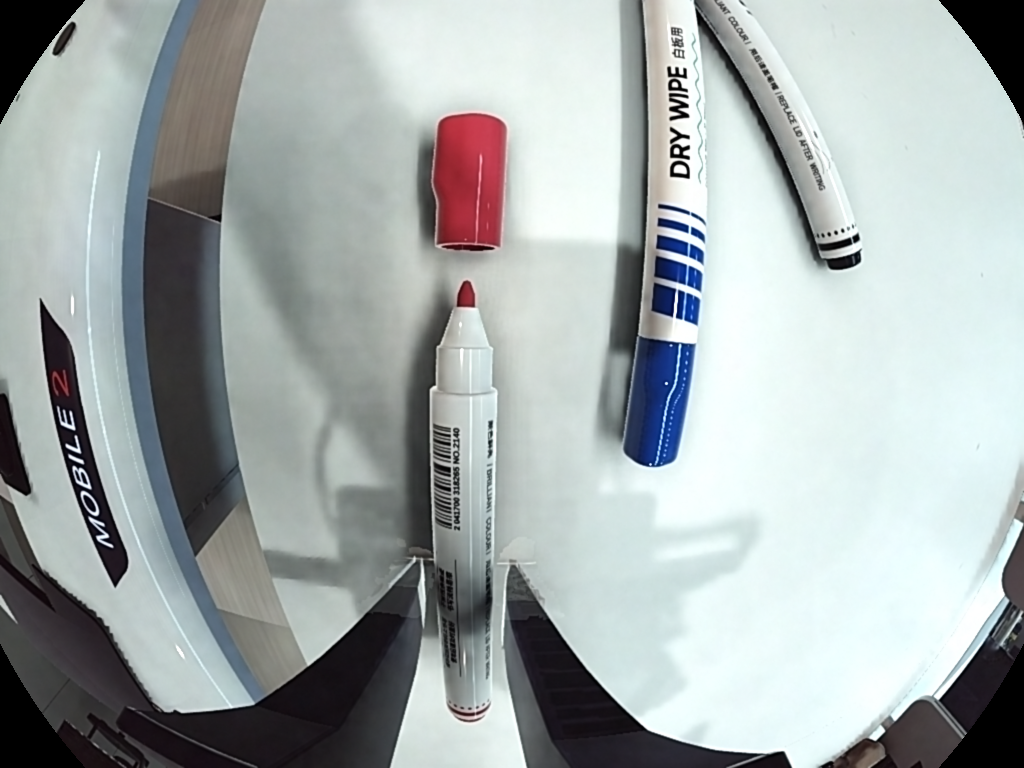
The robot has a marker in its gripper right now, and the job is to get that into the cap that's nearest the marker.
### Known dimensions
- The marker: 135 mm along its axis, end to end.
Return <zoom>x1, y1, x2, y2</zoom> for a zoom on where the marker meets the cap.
<zoom>370, 220, 600, 450</zoom>
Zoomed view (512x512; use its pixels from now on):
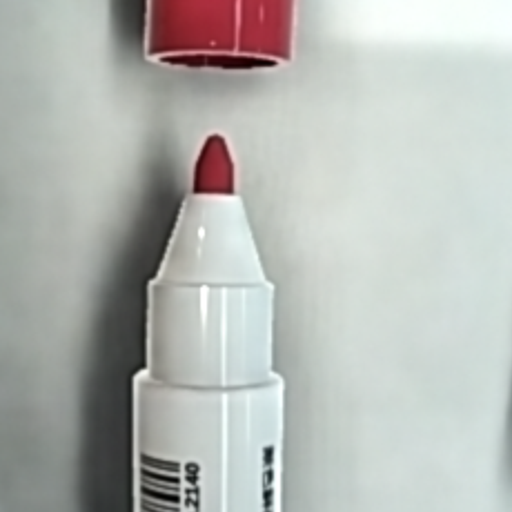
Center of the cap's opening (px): [218, 61]
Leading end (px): [215, 134]
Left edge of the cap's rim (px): [158, 59]
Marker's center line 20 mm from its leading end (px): [209, 339]
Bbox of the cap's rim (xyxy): [158, 53, 277, 68]
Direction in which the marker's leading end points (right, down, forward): [0.04, -0.99, -0.15]
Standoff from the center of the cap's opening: 8 mm
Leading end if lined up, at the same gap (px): [215, 135]
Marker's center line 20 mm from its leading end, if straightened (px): [208, 337]
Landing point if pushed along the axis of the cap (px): [219, 55]
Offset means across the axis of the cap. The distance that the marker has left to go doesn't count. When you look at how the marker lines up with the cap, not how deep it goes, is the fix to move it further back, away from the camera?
Yes
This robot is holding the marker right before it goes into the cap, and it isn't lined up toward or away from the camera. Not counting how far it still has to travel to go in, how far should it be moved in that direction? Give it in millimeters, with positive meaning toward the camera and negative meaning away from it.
-5 mm
